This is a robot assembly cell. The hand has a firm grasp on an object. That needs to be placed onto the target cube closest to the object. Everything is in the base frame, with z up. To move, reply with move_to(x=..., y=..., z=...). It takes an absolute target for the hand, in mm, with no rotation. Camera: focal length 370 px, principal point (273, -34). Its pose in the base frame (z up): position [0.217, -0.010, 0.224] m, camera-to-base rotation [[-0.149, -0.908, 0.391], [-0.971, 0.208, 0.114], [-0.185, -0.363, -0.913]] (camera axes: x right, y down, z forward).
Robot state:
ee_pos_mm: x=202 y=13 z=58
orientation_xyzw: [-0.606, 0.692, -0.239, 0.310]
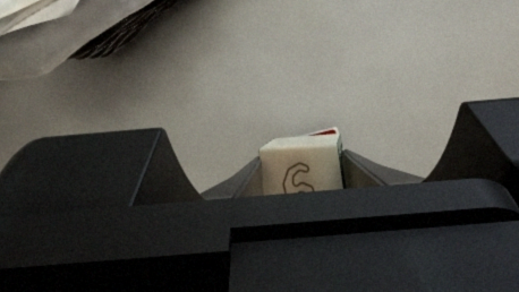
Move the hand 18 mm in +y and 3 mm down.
move_to(x=202, y=31, z=55)
